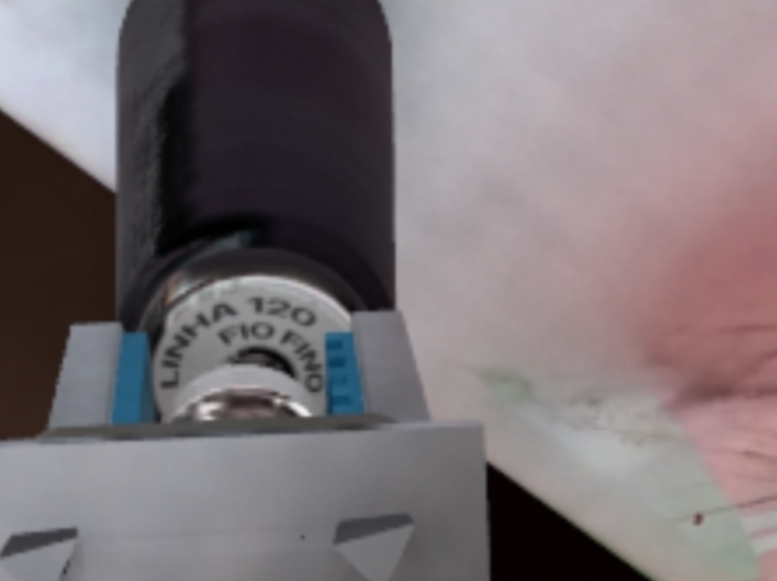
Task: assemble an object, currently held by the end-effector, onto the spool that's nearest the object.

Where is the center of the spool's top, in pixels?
(256, 380)

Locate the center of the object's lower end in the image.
(244, 443)

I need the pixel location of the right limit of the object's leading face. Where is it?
(331, 443)

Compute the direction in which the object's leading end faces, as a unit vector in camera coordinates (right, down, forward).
[0.02, -0.32, 0.95]

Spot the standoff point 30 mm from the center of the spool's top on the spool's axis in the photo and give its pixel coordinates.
(258, 530)

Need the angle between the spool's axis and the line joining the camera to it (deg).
34°

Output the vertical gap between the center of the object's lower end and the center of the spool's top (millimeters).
13.0 mm

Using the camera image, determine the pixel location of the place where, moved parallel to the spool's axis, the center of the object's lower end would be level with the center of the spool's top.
(244, 383)

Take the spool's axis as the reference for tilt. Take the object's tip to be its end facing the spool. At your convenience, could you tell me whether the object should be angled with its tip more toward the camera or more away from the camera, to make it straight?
Toward

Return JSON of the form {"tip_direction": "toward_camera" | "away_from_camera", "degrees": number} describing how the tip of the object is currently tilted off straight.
{"tip_direction": "away_from_camera", "degrees": 13}

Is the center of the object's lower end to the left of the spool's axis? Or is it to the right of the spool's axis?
left

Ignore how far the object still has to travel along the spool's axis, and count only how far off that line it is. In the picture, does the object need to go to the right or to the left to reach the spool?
It needs to go to the right.
